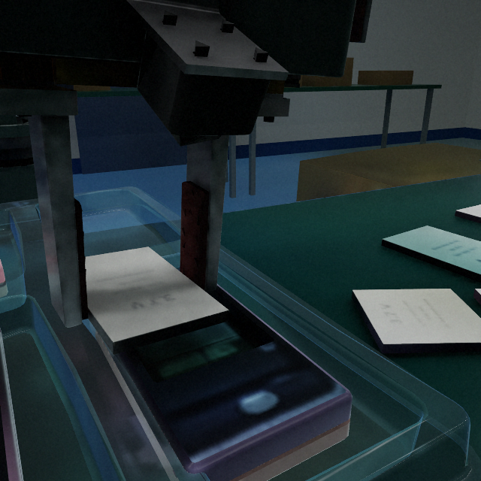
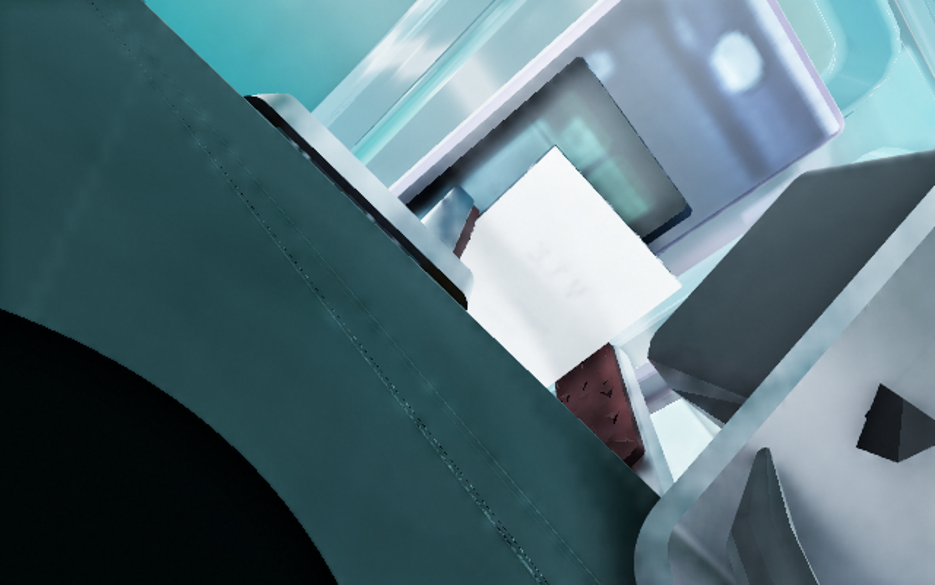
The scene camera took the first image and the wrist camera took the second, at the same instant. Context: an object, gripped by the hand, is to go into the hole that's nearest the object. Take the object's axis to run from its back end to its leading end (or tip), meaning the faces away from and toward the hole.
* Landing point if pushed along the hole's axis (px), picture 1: (136,308)

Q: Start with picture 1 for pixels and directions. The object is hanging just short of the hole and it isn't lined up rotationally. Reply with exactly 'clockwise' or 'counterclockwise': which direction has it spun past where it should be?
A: counterclockwise

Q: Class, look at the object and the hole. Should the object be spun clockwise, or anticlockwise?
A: clockwise

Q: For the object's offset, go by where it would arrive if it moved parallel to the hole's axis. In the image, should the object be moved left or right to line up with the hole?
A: Right

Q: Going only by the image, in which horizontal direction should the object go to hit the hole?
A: Rightward
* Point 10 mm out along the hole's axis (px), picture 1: (175,290)
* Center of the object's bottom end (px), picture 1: (134,294)
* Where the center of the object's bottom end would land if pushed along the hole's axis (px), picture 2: (507,296)

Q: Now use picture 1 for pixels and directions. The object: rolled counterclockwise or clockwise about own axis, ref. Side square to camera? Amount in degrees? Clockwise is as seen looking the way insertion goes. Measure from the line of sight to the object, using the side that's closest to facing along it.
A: Counterclockwise, 23°
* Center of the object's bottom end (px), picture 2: (506,307)
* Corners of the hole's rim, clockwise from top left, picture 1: (95,291), (190,268), (277,341), (154,385)

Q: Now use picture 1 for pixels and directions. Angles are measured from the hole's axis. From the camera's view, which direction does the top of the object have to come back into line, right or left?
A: Left

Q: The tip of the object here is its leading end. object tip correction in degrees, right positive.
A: 4

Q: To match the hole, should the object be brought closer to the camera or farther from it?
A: Closer
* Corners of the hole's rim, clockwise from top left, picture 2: (350,251), (580,50), (696,213), (465,369)
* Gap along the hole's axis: 6 mm
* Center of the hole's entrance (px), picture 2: (514,233)
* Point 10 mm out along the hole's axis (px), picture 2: (514,248)
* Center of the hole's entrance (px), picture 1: (176,313)

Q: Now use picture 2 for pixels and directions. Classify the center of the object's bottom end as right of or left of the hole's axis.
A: Left

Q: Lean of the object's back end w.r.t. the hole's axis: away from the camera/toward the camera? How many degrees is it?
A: Toward, 4°
